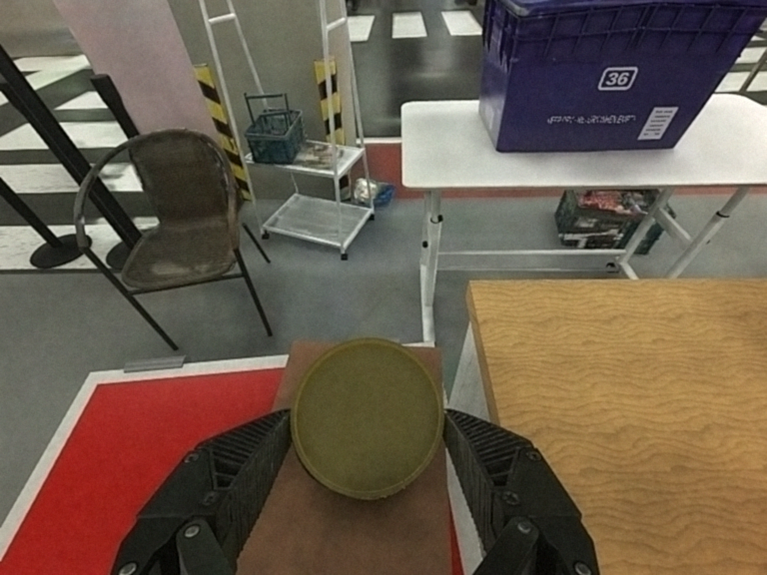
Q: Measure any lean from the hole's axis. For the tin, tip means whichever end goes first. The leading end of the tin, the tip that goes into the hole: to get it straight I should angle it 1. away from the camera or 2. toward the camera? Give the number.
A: 2
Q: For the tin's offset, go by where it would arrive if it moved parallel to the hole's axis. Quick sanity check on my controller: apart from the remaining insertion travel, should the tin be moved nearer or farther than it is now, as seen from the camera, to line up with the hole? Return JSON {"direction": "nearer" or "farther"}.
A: {"direction": "farther"}
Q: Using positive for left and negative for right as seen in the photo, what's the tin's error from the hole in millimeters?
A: -9.1 mm
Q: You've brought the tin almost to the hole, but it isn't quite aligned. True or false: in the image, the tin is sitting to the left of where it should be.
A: False
